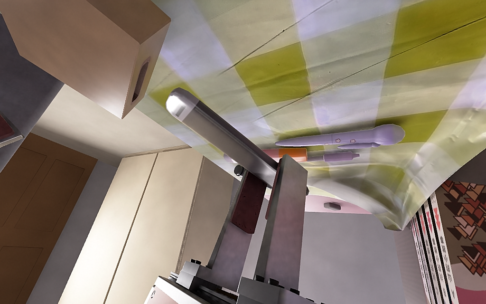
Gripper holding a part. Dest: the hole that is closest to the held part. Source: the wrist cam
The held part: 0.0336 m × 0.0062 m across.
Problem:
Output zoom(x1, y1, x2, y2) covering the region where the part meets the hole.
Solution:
zoom(90, 0, 330, 240)
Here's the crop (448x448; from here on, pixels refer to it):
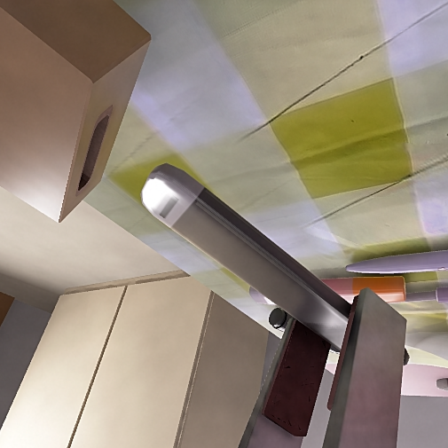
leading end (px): [147, 180]
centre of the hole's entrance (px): [92, 156]
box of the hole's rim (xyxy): [76, 111, 111, 193]
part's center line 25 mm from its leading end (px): [212, 230]
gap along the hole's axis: 15.3 mm
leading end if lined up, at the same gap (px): [139, 190]
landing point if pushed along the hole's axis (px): [102, 147]
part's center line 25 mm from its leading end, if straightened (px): [213, 229]
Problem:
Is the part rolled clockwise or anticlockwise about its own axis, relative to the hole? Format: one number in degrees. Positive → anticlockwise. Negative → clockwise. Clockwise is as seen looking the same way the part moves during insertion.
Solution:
12
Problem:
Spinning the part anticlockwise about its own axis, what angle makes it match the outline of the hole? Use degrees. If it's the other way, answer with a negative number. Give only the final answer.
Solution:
-12
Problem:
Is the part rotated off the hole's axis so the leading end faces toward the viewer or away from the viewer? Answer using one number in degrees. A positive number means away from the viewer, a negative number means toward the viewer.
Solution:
0
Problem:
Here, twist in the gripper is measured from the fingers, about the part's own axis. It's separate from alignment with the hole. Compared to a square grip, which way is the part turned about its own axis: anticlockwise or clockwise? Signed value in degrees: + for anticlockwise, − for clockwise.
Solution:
13
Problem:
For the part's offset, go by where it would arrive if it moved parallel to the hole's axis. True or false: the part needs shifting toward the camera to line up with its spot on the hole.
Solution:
True
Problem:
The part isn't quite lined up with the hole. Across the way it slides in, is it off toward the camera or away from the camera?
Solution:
away
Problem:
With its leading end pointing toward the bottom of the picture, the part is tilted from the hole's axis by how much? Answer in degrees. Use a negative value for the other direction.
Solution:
-1
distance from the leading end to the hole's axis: 5.1 mm
